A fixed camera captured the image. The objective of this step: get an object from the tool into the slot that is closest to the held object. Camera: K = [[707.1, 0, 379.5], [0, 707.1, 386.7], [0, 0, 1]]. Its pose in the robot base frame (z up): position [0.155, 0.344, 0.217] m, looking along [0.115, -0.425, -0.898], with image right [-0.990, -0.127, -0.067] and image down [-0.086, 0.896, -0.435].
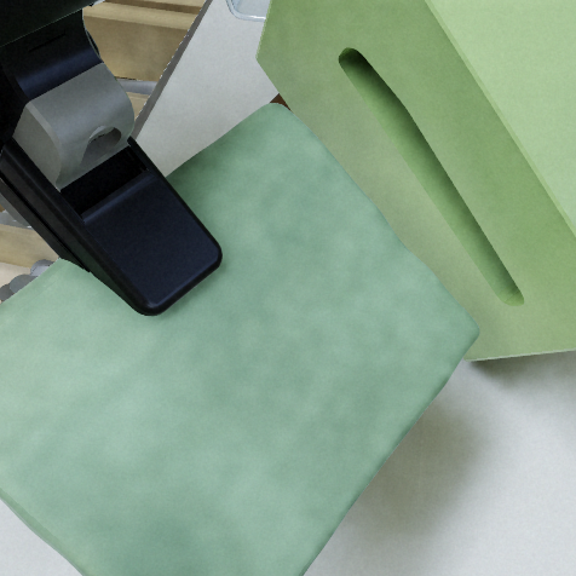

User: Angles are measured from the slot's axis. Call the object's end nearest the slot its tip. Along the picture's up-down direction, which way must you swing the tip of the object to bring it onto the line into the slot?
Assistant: Downward
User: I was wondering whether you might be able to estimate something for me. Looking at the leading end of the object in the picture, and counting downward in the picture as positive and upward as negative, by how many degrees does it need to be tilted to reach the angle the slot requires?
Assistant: +8°
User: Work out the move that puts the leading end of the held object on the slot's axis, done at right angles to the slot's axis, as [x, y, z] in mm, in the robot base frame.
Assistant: [-0.3, 0.3, 0.1]
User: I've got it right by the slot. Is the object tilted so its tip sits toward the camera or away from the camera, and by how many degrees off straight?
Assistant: Tip away from the camera, 20°
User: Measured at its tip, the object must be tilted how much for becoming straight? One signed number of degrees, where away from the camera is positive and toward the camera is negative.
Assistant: -20°
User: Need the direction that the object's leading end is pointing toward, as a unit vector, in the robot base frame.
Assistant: [-0.40, -0.89, -0.21]
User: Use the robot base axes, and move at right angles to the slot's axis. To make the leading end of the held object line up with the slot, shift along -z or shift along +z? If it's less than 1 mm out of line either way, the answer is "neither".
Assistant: neither
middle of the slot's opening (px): [435, 179]
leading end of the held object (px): [378, 219]
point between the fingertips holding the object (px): [178, 295]
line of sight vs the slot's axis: 63 degrees
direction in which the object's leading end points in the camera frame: [0.52, -0.68, 0.52]
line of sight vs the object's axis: 49 degrees
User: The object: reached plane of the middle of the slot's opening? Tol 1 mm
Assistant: no
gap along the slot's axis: 19 mm
